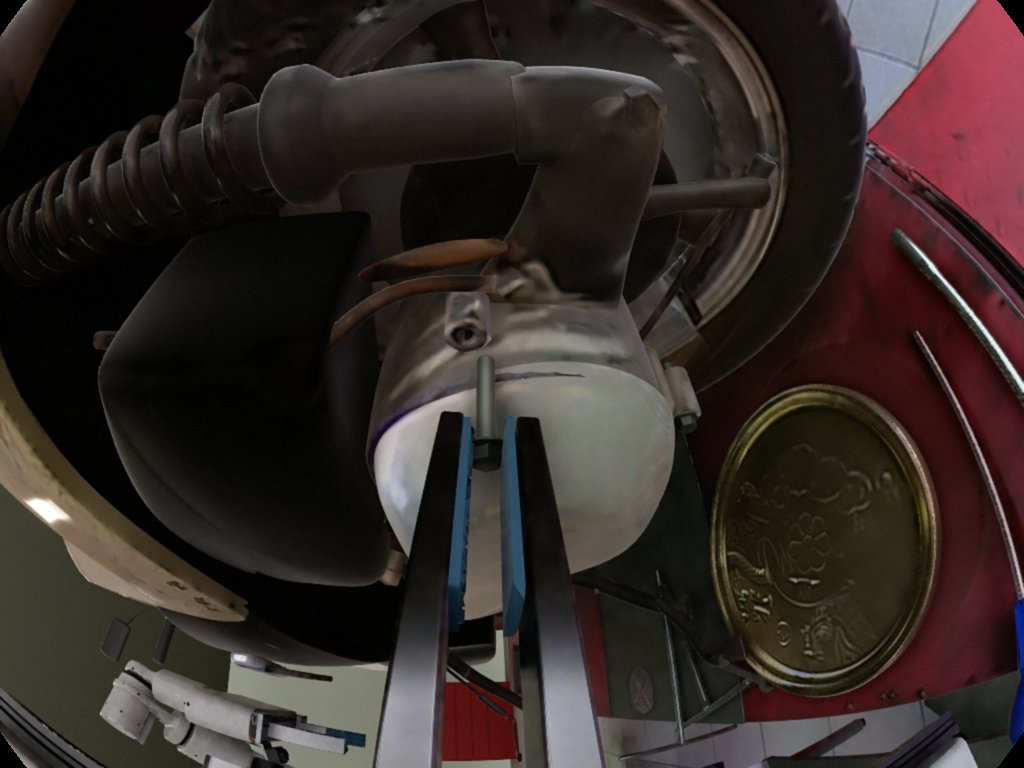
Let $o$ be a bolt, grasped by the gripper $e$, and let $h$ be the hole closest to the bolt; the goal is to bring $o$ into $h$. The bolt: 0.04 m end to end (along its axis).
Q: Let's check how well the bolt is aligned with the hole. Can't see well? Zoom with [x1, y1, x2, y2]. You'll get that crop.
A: [410, 300, 540, 430]
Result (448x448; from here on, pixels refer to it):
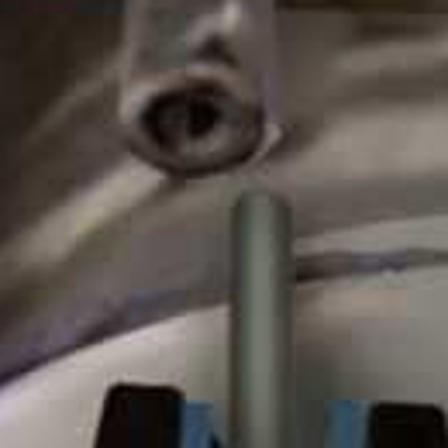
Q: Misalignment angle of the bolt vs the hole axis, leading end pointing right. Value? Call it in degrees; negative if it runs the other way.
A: 0
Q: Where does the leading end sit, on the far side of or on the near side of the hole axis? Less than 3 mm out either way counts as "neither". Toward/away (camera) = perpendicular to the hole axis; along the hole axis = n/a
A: Far side
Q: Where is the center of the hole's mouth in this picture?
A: [192, 128]
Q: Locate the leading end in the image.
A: [261, 207]
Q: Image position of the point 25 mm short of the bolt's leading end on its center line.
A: [262, 419]
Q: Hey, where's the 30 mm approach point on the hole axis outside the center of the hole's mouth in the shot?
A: [184, 373]
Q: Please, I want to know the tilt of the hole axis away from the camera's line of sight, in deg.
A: 44°
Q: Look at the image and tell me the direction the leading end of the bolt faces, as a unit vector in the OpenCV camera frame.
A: [-0.04, -0.77, 0.64]
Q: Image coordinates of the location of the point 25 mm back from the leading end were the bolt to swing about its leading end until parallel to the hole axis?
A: [264, 419]
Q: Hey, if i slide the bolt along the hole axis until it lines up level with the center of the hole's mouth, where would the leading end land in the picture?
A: [260, 157]
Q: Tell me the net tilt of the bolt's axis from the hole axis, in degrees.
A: 0°
